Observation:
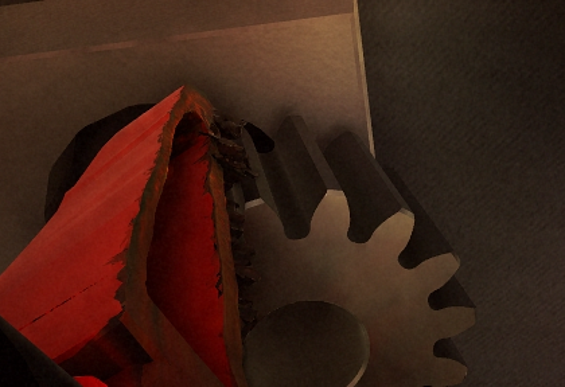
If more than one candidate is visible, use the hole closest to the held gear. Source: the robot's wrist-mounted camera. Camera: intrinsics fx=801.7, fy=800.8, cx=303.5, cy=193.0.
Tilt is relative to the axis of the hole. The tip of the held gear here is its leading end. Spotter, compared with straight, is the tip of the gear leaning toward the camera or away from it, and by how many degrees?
Away from the camera, 10°
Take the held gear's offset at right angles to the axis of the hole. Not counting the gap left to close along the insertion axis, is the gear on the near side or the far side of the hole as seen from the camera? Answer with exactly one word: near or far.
near
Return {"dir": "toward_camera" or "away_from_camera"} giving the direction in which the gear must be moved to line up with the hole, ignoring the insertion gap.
{"dir": "away_from_camera"}
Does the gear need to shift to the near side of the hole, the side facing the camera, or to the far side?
far
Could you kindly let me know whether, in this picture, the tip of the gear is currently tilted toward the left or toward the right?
The tip is tilted toward the left.
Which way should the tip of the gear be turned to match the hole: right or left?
Right
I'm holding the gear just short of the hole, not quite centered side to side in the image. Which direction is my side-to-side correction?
Leftward.
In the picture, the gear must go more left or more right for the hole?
More left
